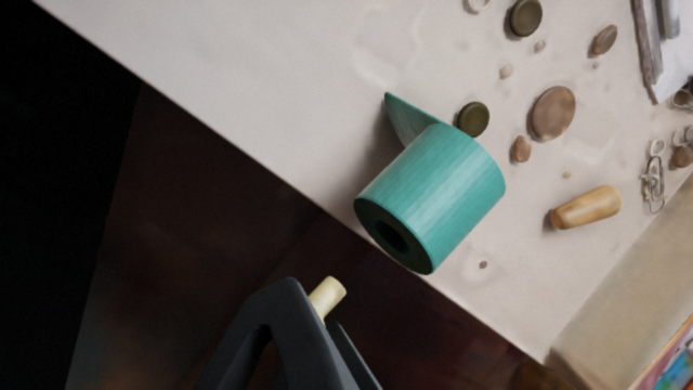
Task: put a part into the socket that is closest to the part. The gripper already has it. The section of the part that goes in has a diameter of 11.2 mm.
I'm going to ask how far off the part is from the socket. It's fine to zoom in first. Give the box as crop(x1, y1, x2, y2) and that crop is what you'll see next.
crop(290, 170, 450, 330)
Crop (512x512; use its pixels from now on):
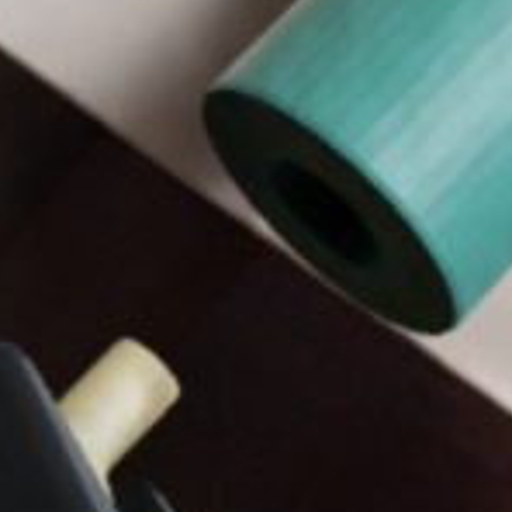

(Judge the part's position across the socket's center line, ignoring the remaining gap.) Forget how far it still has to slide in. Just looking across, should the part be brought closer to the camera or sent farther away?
closer

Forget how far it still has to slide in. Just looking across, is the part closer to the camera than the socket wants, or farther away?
farther away

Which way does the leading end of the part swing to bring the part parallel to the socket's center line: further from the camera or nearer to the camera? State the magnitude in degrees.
Nearer, 1°

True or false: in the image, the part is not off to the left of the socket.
False

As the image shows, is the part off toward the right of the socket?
No
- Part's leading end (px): (153, 363)
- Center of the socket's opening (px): (325, 214)
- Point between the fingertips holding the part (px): (13, 448)
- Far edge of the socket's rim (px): (309, 230)
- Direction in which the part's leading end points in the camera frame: [0.68, -0.66, 0.33]
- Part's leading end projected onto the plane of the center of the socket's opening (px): (301, 211)
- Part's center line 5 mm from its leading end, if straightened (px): (110, 407)
